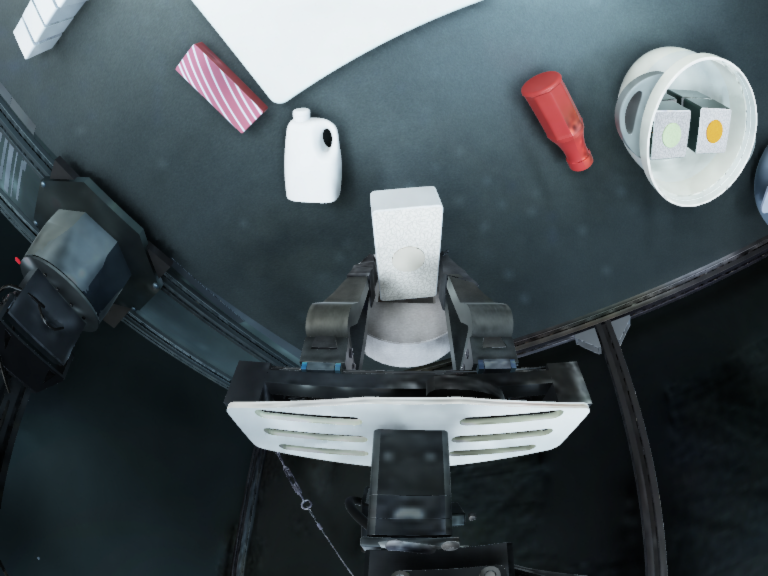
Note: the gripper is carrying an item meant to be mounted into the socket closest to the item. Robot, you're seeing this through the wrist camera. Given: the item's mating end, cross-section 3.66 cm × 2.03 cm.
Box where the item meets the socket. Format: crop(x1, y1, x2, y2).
crop(330, 150, 510, 330)
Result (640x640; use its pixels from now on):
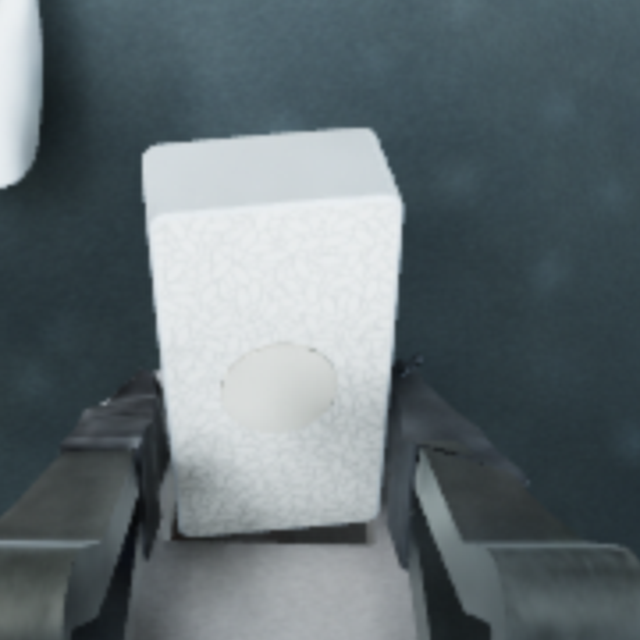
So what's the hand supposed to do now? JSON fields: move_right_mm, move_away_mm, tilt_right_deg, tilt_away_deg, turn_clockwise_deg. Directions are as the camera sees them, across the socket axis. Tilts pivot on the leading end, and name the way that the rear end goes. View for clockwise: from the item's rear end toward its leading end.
{"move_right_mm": -0.5, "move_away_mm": -0.1, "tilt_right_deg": 1, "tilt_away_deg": 0, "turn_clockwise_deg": 8}
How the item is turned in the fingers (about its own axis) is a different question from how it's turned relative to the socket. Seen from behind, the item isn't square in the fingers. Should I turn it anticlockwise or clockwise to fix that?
clockwise
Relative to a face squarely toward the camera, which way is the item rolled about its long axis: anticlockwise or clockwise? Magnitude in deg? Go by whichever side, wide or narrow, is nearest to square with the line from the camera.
Anticlockwise, 7°
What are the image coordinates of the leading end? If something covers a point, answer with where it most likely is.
(272, 490)
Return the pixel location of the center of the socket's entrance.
(270, 497)
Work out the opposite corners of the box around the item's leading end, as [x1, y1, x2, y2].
[173, 443, 376, 540]
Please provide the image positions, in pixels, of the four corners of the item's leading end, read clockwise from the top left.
(173, 460), (358, 443), (376, 522), (181, 540)
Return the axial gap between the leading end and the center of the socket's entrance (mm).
1.8 mm
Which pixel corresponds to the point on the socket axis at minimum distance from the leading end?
(270, 490)
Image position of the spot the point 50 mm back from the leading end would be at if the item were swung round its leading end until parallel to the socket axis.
(276, 276)
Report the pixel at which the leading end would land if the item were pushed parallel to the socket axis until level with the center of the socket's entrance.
(272, 496)
